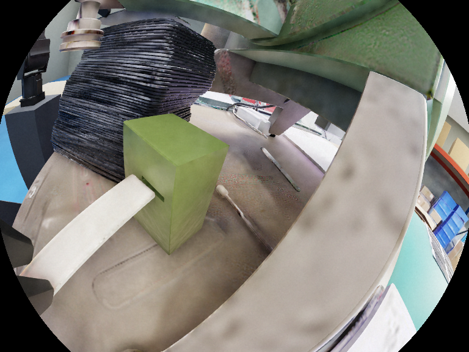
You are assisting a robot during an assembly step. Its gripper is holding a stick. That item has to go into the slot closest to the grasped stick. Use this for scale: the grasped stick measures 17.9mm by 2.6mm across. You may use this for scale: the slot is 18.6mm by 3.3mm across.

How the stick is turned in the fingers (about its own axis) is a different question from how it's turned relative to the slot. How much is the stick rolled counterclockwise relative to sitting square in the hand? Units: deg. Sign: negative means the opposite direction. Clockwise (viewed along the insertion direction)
-4
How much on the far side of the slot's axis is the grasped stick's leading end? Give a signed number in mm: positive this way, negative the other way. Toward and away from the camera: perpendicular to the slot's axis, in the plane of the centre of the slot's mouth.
3.5
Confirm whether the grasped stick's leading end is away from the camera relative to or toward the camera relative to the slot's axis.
Away
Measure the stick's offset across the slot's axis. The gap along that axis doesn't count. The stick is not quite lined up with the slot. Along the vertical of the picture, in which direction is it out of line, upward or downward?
Upward
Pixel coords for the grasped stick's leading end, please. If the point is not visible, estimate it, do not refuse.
[143, 184]
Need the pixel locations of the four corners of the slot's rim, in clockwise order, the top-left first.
[141, 175], [164, 197], [164, 202], [141, 180]
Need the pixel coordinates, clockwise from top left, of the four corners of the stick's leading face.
[132, 172], [156, 192], [156, 196], [133, 176]
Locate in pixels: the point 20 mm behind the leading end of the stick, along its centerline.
[112, 209]
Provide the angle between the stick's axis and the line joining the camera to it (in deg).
68°
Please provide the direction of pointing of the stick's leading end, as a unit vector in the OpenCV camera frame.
[0.44, -0.51, 0.74]
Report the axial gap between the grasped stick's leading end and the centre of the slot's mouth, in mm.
1.7 mm
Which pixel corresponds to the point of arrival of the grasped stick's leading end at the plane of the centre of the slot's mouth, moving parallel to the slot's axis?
[146, 182]
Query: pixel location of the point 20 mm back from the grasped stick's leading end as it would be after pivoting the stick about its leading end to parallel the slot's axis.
[107, 201]
